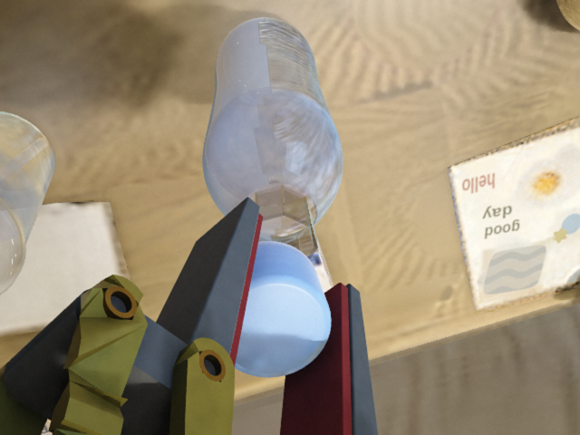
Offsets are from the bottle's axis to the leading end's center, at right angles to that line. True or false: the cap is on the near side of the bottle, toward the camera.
True
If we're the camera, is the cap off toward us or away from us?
toward us
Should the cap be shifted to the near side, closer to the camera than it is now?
No
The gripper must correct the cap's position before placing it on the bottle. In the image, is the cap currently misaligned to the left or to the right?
To the left
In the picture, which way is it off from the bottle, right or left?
left
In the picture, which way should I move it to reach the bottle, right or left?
right
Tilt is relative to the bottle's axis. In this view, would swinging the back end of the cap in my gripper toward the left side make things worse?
No
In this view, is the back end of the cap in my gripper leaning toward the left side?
No
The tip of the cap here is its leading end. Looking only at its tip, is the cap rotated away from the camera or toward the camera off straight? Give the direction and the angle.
Away from the camera, 10°
